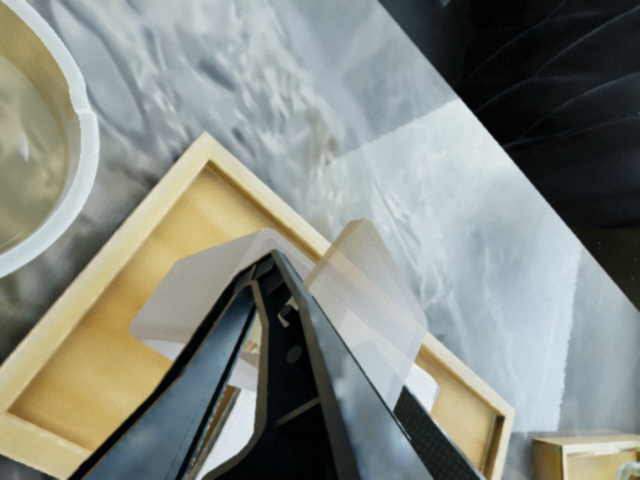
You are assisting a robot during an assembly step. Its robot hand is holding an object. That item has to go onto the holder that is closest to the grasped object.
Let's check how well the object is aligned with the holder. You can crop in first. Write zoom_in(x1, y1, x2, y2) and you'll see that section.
zoom_in(110, 110, 480, 480)
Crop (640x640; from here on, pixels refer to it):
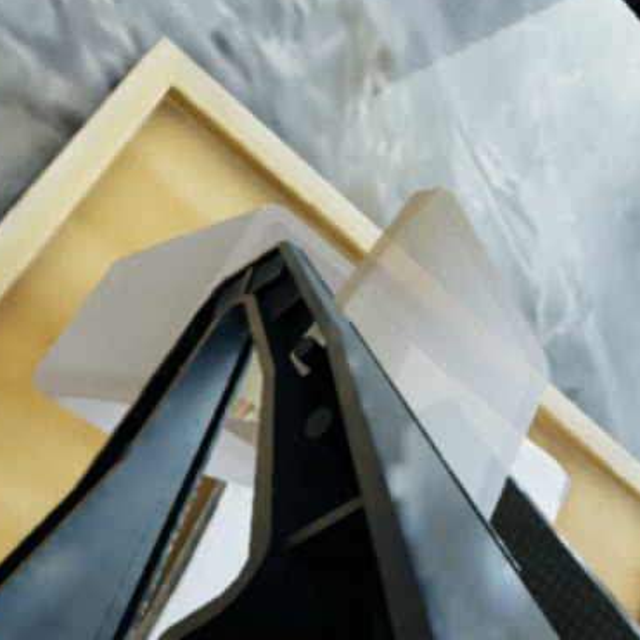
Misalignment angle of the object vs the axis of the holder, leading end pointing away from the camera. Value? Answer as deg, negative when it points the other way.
-10.5
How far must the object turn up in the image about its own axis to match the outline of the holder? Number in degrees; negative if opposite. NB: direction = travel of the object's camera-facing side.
-12.5
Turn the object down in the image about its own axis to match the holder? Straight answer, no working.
yes
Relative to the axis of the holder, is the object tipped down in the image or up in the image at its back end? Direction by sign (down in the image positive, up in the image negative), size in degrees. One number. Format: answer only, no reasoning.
-0.2
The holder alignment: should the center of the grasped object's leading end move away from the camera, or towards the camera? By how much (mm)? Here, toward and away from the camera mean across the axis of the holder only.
towards, 4 mm
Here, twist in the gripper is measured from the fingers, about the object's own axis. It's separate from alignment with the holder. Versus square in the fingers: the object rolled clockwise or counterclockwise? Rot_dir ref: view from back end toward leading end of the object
clockwise
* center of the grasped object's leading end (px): [430, 372]
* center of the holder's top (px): [300, 354]
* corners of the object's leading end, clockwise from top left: [423, 176], [534, 370], [438, 588], [274, 375]
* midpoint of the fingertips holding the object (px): [349, 353]
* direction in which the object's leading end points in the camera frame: [-0.73, 0.13, 0.67]
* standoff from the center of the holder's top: 29 mm
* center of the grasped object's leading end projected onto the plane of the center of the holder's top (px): [317, 370]
